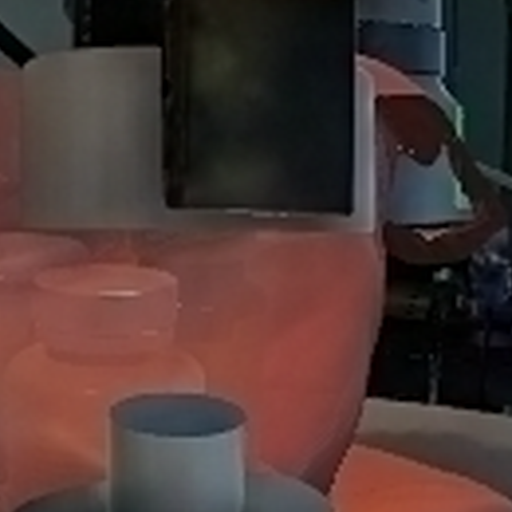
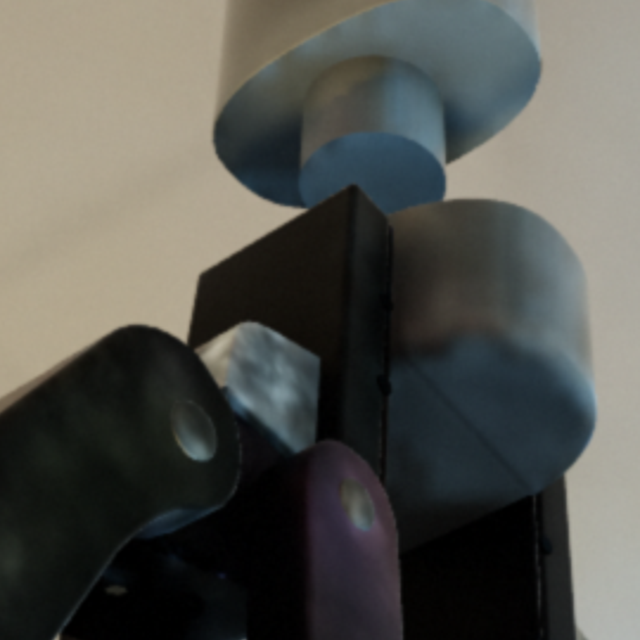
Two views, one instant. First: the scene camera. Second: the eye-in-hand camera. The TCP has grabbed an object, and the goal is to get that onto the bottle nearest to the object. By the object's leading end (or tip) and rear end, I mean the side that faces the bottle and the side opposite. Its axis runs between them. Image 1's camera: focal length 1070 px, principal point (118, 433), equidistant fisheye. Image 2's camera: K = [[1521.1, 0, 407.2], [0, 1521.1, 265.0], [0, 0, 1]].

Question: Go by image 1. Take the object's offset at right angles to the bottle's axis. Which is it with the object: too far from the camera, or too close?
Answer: Too far from the camera, 1 mm.
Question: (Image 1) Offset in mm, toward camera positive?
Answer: -1 mm
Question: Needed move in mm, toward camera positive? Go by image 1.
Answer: 1 mm
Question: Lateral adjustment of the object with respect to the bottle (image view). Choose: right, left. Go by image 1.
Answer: Left
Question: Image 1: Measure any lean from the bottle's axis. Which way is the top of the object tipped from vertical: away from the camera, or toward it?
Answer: away
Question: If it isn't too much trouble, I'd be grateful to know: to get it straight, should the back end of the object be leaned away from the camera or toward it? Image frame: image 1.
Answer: Toward
